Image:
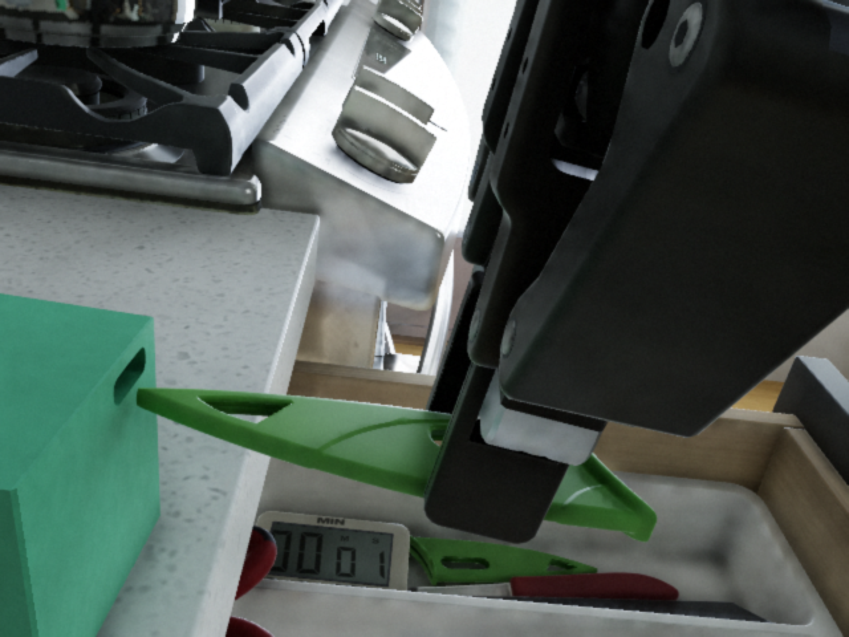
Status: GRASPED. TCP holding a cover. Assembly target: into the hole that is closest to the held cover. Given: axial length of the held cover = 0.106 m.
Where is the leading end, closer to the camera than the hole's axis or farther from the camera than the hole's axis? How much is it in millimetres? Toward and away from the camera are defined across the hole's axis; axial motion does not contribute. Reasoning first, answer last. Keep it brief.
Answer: Leading end at (137, 396), hole at (130, 375)
Gap along the axis ≈ 1.3 mm
Pushed straight in, it lands at (131, 395)
Its miss has a component of 5.4 px farther from the camera
Scale that way ≈ 1.76 px/mm
Offset = 5.4 / 1.76 = 3.1 mm
Final answer: 3.1 mm farther

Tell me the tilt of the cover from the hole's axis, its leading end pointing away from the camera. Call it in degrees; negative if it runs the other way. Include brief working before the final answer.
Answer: If it were straight, the cover would be seen about 71° from end-on
It's seen about 73° from end-on
Its tail end leans 73 - 71 = 2° farther from the camera, so its leading end points closer to the camera
Final answer: -2

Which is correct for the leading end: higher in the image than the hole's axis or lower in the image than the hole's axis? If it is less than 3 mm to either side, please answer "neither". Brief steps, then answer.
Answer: Leading end at (137, 396), hole at (130, 375)
Gap along the axis ≈ 1.3 mm
Pushed straight in, it lands at (131, 395)
Its miss has a component of 19.7 px down in the image
Scale that way ≈ 5.04 px/mm
Offset = 19.7 / 5.04 = 3.9 mm
Final answer: Lower

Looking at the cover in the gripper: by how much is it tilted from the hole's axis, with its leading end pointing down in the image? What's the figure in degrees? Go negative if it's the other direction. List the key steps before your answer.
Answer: Leading end at (137, 396)
50 mm back along its center line: (379, 445)
If it were straight, that would be at (381, 434)
The difference has a component of 12.1 px down in the image
At about 4.98 px/mm, that's 12.1 / 4.98 = 2.4 mm
Its tail end leans asin(2.4 / 50) = 3° that way, so its leading end points up in the image
Final answer: -3

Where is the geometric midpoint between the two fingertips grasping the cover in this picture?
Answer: (473, 476)

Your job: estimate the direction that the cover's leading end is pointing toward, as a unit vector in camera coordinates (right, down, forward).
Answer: [-0.98, -0.20, -0.03]

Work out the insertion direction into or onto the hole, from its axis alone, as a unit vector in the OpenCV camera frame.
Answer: [-0.99, -0.15, -0.01]

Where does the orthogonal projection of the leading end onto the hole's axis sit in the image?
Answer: (136, 376)
